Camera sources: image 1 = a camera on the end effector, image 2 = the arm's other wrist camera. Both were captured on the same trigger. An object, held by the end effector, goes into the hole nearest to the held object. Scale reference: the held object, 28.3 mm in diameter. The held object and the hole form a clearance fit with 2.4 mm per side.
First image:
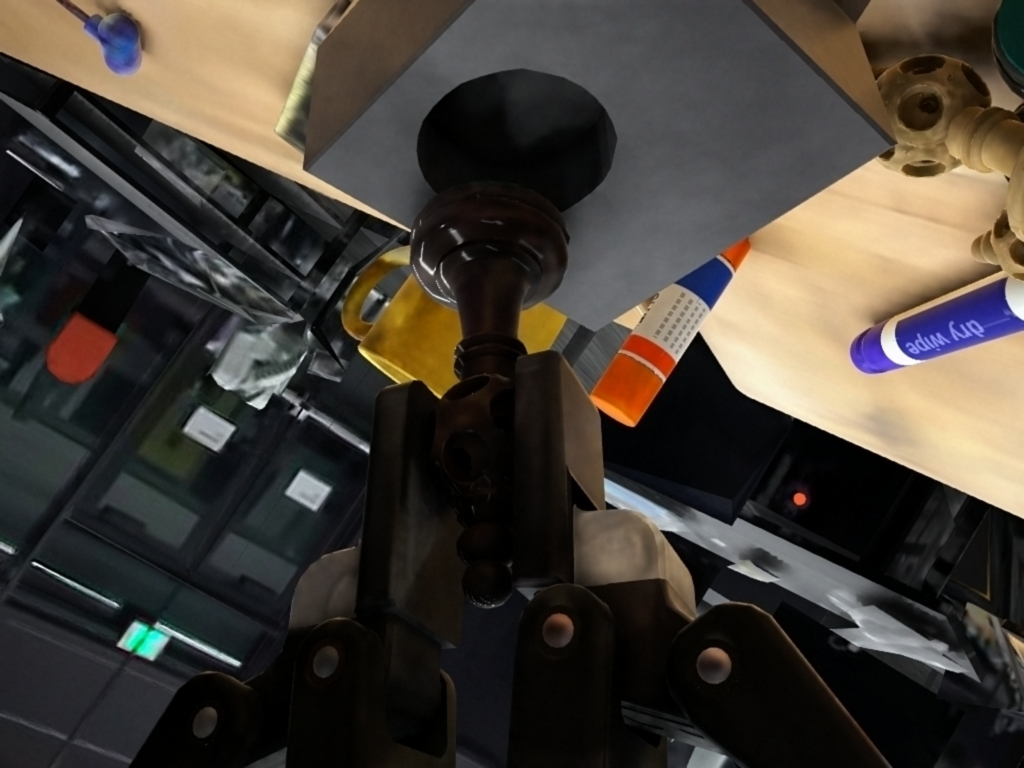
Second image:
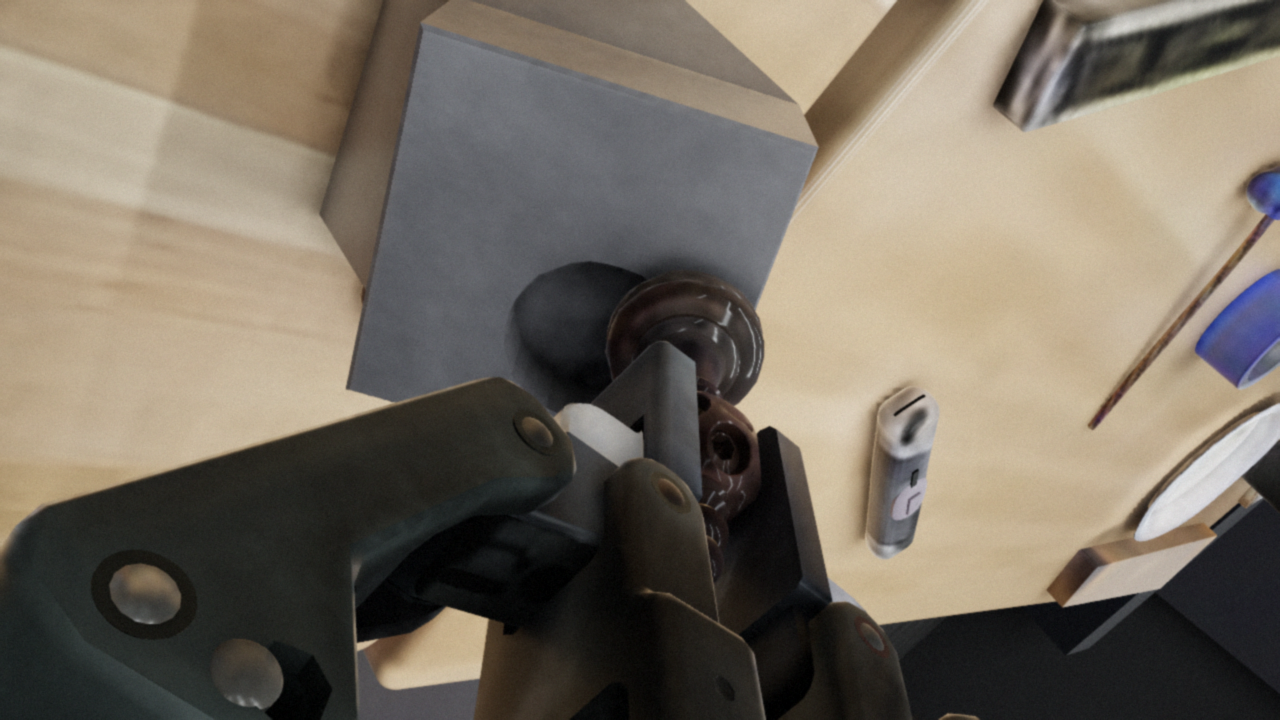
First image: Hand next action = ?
Move the object 5.2 mm right and 16.9 mm towards the camera. Then push it straight in.
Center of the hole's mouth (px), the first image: (516, 151)
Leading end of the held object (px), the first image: (489, 234)
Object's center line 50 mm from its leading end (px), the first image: (491, 482)
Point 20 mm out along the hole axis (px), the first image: (520, 242)
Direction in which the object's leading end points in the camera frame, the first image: [-0.02, -0.83, 0.55]
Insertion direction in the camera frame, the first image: [-0.03, -0.84, 0.55]
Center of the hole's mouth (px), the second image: (591, 344)
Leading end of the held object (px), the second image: (684, 338)
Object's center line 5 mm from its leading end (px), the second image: (684, 350)
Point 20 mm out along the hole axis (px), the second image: (583, 394)
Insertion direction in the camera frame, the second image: [0.03, -0.44, 0.90]
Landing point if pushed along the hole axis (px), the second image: (684, 331)
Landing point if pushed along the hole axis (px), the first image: (488, 222)

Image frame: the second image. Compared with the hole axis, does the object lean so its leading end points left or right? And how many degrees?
0°
